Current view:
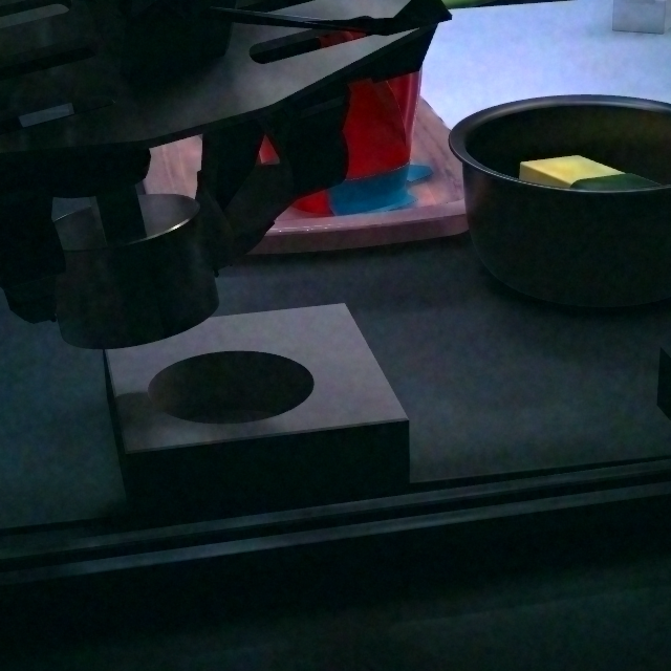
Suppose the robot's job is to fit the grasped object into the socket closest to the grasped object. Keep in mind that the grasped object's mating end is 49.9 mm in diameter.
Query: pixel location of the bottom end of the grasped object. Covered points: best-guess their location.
(140, 316)
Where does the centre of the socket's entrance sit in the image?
(231, 385)
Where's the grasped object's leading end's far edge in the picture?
(141, 290)
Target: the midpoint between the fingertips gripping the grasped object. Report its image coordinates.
(125, 282)
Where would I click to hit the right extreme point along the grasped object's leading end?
(219, 300)
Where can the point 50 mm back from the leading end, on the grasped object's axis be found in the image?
(104, 163)
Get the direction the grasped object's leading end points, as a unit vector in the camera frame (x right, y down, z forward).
[0.17, 0.91, 0.37]
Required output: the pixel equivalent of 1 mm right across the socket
3.1
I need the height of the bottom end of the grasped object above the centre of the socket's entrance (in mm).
27.9 mm
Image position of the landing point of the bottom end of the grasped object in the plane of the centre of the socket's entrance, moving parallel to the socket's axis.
(146, 397)
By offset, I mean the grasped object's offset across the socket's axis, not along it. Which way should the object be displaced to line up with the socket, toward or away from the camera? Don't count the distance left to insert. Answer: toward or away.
away
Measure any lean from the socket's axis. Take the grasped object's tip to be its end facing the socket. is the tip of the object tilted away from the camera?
no
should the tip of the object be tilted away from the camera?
yes
